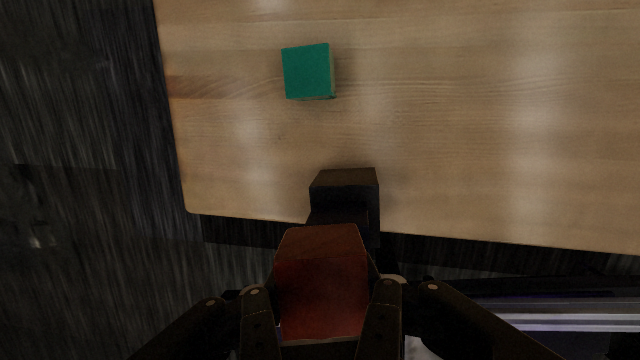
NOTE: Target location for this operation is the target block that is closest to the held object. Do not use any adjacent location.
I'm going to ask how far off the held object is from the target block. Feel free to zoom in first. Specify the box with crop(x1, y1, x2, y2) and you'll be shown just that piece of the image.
crop(240, 200, 400, 360)
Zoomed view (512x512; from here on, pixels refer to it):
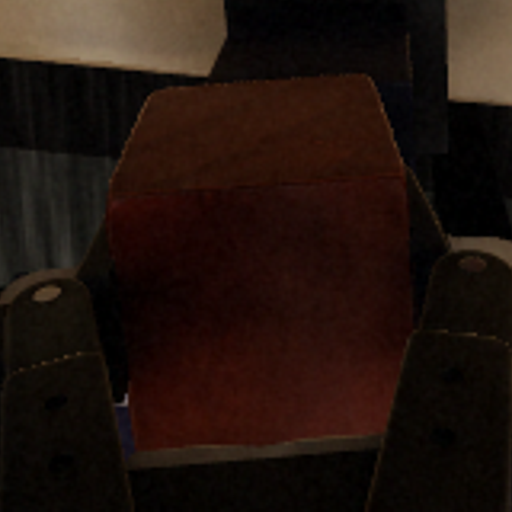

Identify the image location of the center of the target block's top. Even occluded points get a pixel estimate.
(311, 175)

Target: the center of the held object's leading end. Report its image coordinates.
(269, 183)

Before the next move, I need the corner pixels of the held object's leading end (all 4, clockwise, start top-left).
(150, 86), (370, 70), (383, 277), (173, 291)

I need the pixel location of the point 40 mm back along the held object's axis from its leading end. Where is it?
(268, 290)

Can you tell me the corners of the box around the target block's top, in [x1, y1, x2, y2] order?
[202, 83, 417, 265]

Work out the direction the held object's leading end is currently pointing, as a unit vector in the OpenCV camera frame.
[0.02, -0.15, 0.99]

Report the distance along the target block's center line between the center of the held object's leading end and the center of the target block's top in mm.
9.1 mm

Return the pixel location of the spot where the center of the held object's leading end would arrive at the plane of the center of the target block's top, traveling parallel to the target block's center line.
(274, 161)

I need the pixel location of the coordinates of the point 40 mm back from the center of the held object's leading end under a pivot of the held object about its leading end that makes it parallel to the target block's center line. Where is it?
(237, 315)

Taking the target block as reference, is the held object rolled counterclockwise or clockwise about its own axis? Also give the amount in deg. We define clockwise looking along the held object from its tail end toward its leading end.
counterclockwise, 1°

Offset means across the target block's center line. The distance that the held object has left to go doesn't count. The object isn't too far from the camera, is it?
No, it isn't.

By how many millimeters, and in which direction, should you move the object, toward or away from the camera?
1.5 mm away from the camera

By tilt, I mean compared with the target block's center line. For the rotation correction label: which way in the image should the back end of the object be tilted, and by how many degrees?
Left, 7°

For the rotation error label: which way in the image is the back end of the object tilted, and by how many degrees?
Right, 7°

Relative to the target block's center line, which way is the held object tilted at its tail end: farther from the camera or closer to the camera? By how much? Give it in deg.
closer, 9°

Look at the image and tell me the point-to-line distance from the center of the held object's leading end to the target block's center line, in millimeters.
9.4 mm

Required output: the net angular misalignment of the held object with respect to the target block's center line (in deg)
11°
